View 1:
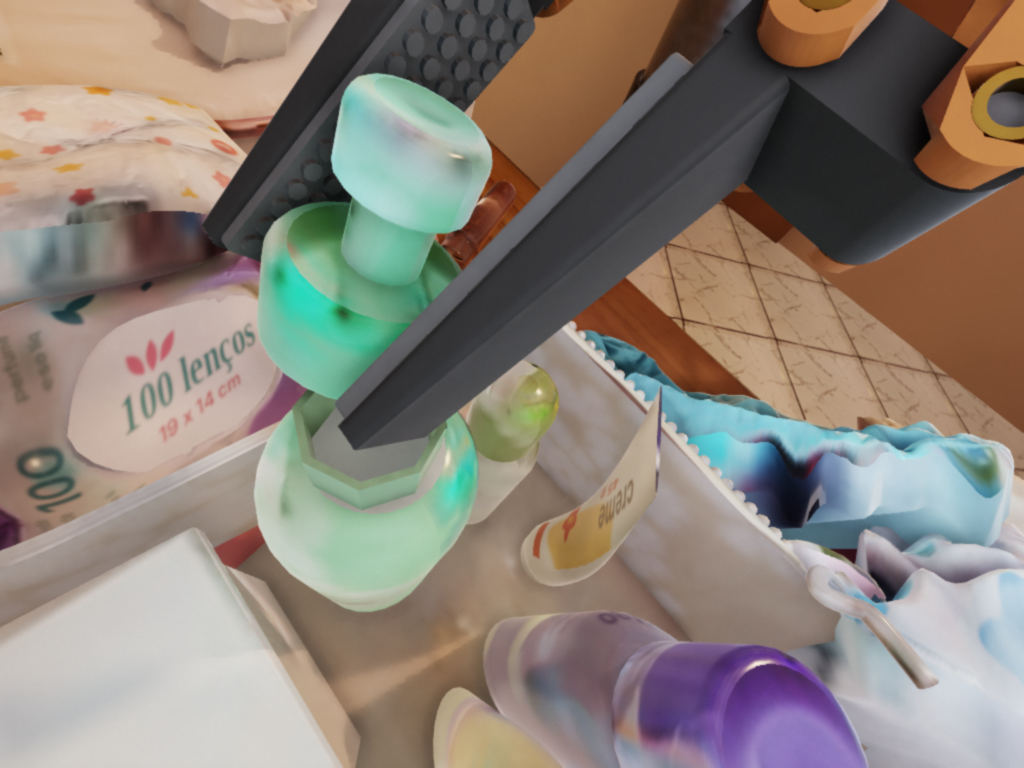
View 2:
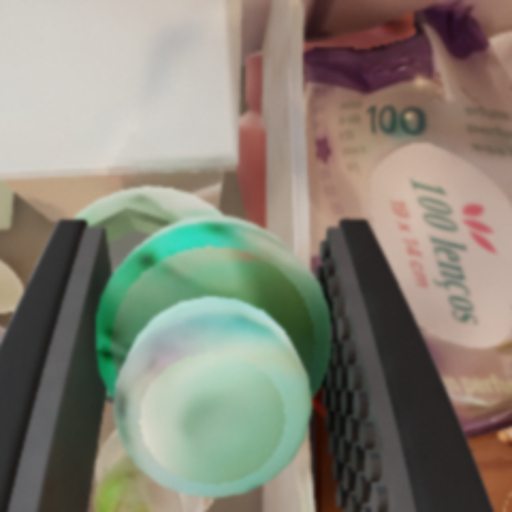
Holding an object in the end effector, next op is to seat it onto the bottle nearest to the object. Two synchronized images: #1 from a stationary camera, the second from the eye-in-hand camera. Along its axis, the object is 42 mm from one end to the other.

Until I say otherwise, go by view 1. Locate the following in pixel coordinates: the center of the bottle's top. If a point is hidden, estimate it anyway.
(372, 416)
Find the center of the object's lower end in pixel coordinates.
(358, 333)
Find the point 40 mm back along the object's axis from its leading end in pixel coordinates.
(424, 127)
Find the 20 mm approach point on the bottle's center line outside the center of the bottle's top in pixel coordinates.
(369, 359)
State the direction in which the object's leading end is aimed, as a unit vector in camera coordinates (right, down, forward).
[-0.46, 0.58, 0.67]
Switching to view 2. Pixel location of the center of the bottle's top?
(131, 284)
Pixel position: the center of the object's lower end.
(213, 316)
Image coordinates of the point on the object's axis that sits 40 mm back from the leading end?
(212, 413)
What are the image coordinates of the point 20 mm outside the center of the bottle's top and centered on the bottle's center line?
(115, 272)
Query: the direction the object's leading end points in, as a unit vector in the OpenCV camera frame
[0.04, -0.13, 0.99]
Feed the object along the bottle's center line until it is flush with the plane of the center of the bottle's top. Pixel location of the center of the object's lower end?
(212, 317)
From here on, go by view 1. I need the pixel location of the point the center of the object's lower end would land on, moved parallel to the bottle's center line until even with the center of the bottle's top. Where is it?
(359, 349)
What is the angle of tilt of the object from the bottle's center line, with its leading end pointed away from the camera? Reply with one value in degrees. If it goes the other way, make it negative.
-6
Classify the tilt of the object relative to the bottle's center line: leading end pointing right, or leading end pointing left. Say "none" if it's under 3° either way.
Left
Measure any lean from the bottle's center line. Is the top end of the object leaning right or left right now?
Right
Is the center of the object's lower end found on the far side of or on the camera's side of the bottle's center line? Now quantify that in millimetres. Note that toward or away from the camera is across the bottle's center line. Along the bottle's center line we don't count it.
Far side, 15.3 mm
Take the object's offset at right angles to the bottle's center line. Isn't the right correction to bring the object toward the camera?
Yes
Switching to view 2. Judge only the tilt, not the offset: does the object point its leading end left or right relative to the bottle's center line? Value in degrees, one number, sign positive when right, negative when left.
+1
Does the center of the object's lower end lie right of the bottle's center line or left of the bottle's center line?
Right
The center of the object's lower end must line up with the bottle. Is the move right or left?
Left
